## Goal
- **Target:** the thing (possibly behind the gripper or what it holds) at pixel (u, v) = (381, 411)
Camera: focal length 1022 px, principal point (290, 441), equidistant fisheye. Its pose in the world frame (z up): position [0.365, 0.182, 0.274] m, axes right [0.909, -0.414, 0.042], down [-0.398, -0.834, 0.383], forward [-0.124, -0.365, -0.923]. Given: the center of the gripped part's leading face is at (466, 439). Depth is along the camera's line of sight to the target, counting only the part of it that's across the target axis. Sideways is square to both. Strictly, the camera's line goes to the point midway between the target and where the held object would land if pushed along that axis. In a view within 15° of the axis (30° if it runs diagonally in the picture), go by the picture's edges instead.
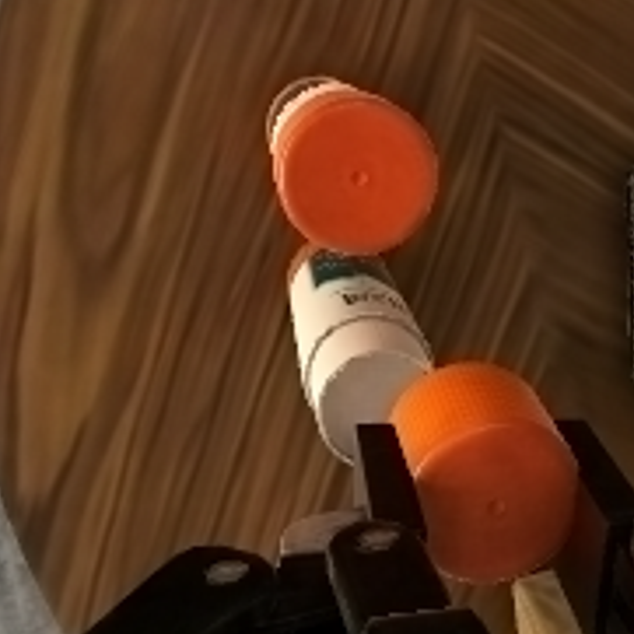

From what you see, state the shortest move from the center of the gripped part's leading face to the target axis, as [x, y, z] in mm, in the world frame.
[-11.8, 2.8, 0.0]
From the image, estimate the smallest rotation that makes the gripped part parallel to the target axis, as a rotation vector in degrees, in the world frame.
[-1, 2, 0]
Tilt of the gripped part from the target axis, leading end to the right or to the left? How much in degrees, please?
right, 2°
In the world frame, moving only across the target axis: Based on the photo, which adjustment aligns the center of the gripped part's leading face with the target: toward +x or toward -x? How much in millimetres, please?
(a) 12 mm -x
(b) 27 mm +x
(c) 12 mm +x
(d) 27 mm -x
a
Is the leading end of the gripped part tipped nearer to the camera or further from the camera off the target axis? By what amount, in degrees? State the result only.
nearer, 1°
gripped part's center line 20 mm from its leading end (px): (490, 493)
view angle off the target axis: 22°
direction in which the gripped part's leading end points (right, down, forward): [-0.02, -0.41, 0.91]
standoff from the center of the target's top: 20 mm
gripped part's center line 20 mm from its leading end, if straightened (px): (492, 490)
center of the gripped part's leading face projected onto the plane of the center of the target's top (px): (445, 398)
